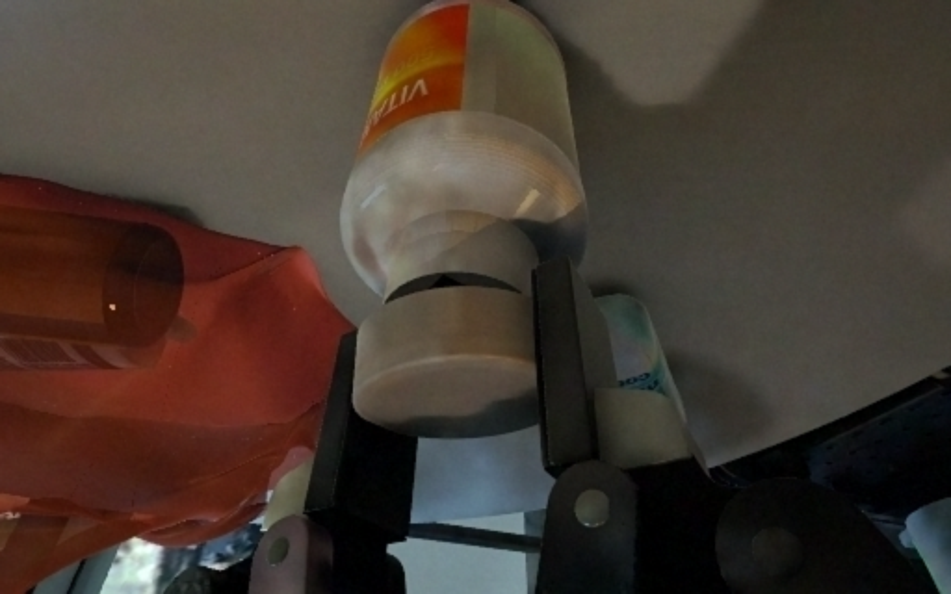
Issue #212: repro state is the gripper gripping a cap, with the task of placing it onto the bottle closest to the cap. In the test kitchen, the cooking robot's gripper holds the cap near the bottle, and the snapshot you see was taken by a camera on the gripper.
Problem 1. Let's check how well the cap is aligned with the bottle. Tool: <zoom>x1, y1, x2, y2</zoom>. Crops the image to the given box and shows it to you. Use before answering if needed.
<zoom>240, 120, 580, 460</zoom>
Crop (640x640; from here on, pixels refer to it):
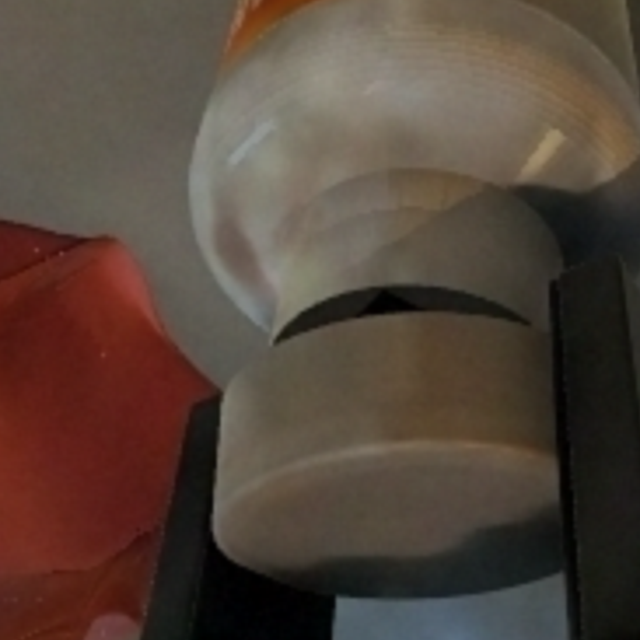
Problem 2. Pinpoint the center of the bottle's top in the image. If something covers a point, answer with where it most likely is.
(414, 382)
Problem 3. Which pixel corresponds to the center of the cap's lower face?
(416, 418)
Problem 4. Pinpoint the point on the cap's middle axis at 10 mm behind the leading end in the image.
(420, 509)
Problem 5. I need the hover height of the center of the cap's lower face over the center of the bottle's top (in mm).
4 mm
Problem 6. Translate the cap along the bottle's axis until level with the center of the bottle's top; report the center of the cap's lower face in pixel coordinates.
(418, 383)
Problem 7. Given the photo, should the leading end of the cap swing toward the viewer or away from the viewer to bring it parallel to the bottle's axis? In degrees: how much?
away, 7°
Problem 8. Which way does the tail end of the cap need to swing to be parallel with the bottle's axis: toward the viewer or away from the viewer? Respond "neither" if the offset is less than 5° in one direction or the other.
toward
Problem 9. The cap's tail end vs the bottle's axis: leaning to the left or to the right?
right
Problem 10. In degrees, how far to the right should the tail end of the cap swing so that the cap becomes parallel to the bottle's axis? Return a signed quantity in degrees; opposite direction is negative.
-5
